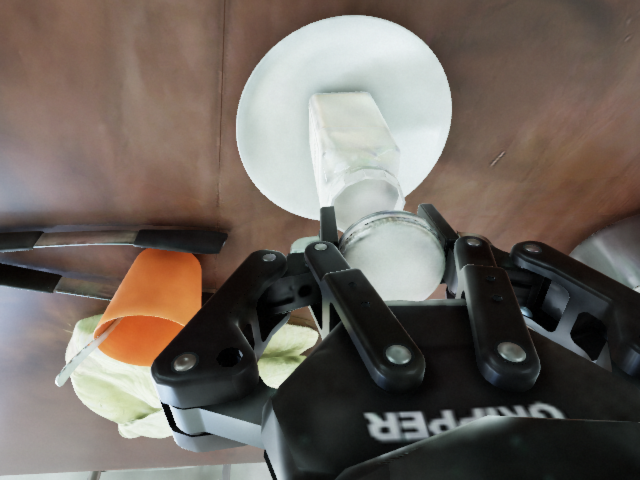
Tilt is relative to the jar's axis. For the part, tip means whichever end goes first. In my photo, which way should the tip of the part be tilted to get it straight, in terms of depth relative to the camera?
Toward the camera
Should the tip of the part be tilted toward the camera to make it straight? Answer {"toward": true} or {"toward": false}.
{"toward": true}
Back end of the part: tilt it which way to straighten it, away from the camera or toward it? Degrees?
Away from the camera, 15.7°
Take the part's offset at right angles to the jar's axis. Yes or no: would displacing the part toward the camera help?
No
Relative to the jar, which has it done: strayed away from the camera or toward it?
toward
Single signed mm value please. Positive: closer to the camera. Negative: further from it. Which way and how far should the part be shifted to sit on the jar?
-3
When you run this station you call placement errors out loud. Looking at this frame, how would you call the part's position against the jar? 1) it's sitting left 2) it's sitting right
2
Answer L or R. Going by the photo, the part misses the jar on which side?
R
